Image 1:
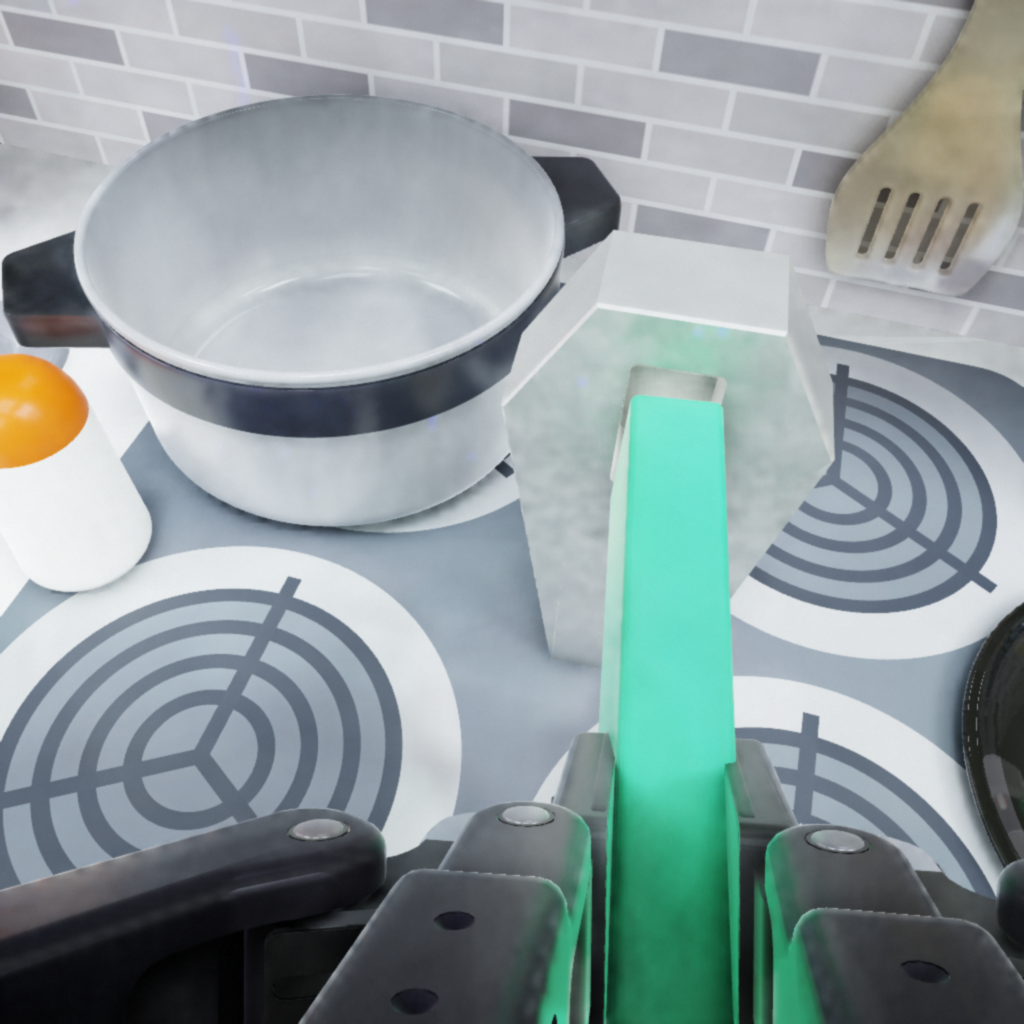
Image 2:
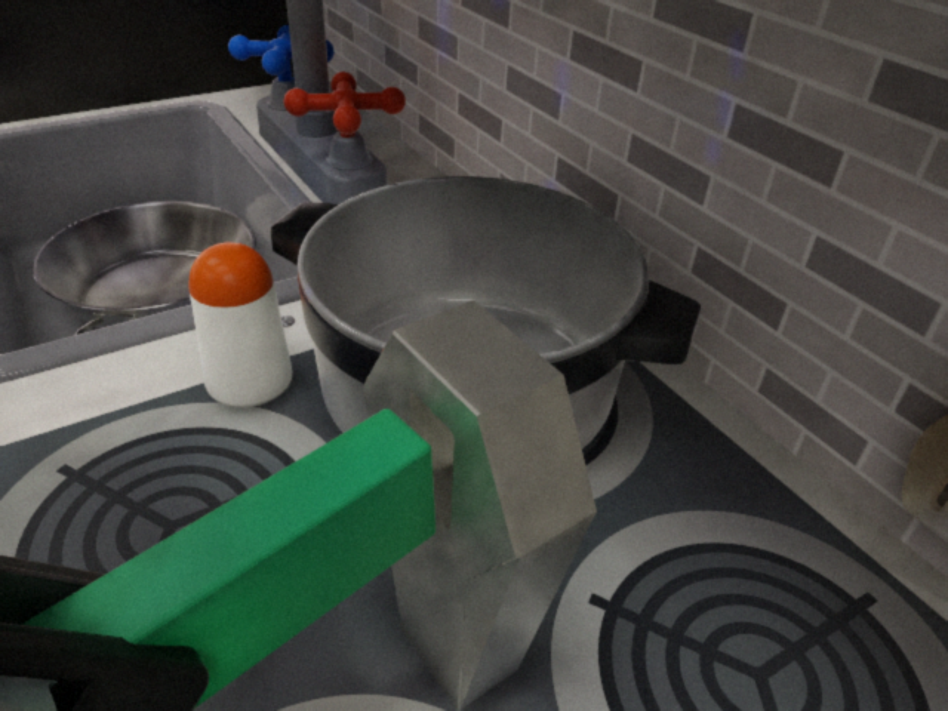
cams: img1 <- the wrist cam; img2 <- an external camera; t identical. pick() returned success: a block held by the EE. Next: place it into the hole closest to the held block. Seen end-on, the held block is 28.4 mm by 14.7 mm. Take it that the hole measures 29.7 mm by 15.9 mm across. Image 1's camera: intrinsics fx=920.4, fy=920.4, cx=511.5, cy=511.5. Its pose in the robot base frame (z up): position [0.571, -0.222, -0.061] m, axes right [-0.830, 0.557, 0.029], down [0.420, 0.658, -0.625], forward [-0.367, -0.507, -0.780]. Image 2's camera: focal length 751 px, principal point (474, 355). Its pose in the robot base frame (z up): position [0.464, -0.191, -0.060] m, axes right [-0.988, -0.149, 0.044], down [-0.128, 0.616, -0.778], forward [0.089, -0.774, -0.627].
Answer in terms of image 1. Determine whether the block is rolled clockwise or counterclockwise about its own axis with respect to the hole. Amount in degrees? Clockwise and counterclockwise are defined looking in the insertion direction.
clockwise, 1°

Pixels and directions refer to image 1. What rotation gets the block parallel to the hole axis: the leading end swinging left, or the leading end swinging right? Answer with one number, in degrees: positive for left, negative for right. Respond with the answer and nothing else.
-5

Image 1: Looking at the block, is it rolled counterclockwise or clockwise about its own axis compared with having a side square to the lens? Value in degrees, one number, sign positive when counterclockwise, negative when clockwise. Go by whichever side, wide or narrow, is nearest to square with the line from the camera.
-9

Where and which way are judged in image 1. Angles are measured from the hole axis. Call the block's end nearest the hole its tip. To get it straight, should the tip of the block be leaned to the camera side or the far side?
Lean it 4° to the far side.

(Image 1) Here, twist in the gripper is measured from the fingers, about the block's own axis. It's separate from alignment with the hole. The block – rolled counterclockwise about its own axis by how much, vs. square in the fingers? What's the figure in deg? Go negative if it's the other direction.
-9

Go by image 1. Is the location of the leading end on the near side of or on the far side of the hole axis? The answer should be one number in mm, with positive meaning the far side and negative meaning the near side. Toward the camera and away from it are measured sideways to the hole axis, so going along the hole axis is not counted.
0
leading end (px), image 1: (663, 451)
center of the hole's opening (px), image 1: (664, 434)
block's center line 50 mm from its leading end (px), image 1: (659, 730)
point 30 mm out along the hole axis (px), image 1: (645, 573)
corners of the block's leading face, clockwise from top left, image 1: (631, 390), (724, 399), (690, 503), (609, 495)
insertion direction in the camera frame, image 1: [0.20, -0.76, 0.62]
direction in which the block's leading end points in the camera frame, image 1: [0.10, -0.81, 0.57]
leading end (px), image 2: (414, 471)
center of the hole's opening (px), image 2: (430, 462)
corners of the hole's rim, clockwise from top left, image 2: (409, 388), (454, 434), (450, 532), (410, 485)
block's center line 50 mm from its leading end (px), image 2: (187, 621)
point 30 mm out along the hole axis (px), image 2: (298, 527)
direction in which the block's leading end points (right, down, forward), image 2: [0.75, -0.44, 0.50]
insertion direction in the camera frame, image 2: [0.81, -0.34, 0.48]
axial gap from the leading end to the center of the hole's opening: 4 mm
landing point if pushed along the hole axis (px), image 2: (431, 462)
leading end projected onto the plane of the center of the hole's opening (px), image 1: (665, 434)
